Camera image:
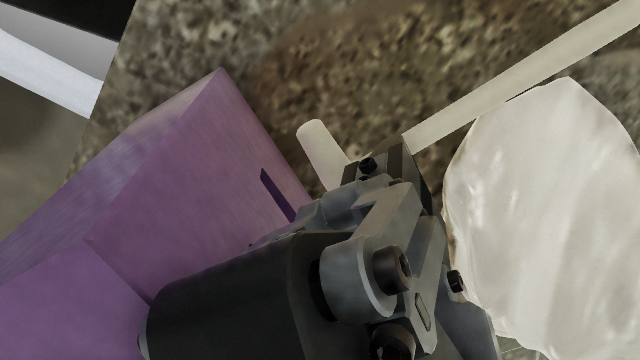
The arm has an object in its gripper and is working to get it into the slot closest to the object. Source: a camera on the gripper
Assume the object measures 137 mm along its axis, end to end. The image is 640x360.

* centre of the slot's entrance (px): x=299, y=226
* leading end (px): x=328, y=192
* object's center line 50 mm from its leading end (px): x=441, y=125
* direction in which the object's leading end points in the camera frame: [-0.85, 0.51, 0.10]
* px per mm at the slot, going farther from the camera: 0.7
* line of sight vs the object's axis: 85 degrees
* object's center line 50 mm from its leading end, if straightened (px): x=445, y=129
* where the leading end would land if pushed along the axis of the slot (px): x=291, y=211
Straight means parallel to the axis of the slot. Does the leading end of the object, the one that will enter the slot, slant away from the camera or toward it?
toward
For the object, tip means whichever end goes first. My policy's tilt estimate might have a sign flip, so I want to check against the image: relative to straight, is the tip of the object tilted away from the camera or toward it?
The tip is tilted toward the camera.
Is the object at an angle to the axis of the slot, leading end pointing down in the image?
yes
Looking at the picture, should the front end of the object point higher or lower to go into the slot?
higher
